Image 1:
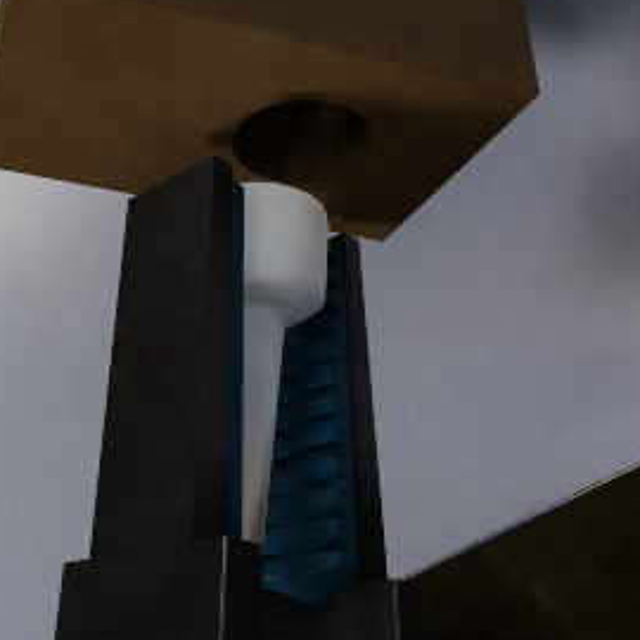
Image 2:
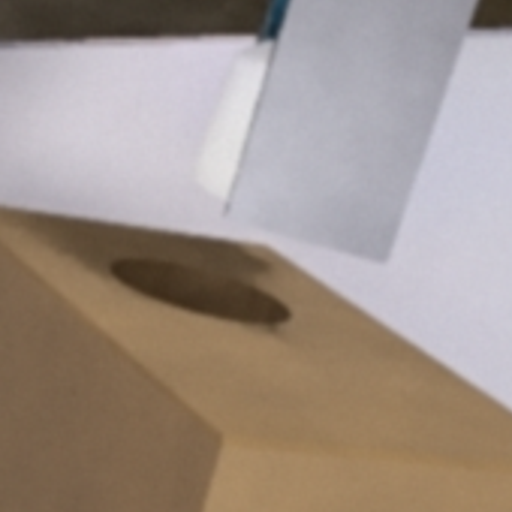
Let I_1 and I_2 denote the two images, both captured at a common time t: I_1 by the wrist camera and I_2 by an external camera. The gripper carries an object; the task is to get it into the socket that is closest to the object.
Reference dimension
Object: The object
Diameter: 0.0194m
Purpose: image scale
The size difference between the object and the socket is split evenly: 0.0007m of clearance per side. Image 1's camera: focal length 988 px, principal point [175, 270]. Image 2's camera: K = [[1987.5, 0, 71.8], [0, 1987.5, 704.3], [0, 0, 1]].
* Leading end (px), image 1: [259, 214]
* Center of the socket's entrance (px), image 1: [302, 143]
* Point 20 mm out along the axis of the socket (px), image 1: [307, 262]
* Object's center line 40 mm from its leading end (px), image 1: [246, 494]
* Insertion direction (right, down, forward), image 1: [0.02, -0.89, 0.46]
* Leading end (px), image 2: [276, 204]
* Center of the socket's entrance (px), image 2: [200, 290]
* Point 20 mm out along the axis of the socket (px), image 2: [250, 109]
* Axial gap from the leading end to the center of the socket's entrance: 12 mm
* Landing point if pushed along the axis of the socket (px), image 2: [246, 311]
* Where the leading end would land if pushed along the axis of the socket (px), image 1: [258, 146]

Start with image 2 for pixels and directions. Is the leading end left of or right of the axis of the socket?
Right

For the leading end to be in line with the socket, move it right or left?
Left

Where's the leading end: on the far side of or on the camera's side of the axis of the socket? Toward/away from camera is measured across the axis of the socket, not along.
Camera's side

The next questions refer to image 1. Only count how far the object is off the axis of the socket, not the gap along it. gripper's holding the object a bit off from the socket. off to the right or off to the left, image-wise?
to the left
